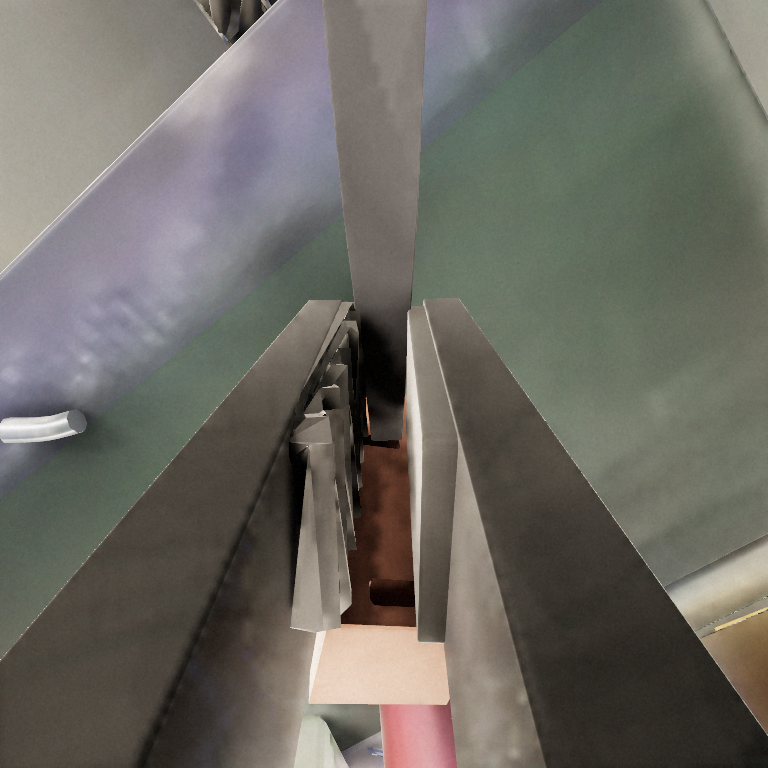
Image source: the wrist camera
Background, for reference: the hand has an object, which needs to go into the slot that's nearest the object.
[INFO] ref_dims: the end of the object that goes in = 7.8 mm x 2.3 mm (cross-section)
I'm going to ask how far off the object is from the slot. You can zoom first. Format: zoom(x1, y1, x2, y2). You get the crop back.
zoom(320, 340, 460, 480)
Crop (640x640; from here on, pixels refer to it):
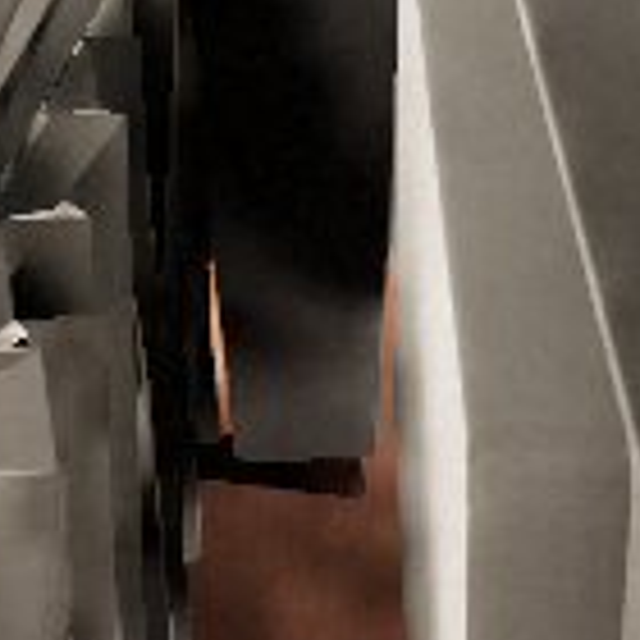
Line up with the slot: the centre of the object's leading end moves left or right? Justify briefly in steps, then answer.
Leading end at (305, 442), slot at (268, 462)
Gap along the axis ≈ 1.3 mm
Pushed straight in, it lands at (299, 463)
Its miss has a component of 31.1 px right
Scale that way ≈ 20.06 px/mm
Offset = 31.1 / 20.06 = 1.6 mm
=> left
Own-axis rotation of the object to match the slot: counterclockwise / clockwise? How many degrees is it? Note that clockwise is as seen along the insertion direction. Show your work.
Across its leading end, its midline runs from (233, 443) to (376, 441)
Matched to the slot, that would run from (233, 447) to (376, 437)
So it's rolled about 4° clockwise
=> counterclockwise, 4°
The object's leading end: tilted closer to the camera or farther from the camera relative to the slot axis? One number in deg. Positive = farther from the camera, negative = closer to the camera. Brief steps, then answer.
If it were straight, the object would be seen about 59° from end-on
It's seen about 43° from end-on
Its back end leans 59 - 43 = 16° closer to the camera, so its leading end points farther from the camera
=> 16
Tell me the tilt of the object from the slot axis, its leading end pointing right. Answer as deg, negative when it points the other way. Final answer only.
11
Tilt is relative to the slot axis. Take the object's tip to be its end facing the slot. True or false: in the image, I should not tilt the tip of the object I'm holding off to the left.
False
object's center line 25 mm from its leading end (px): (296, 28)
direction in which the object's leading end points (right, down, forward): [0.02, 0.77, 0.64]
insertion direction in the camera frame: [-0.21, 0.88, 0.42]
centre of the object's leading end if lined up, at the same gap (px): (273, 440)
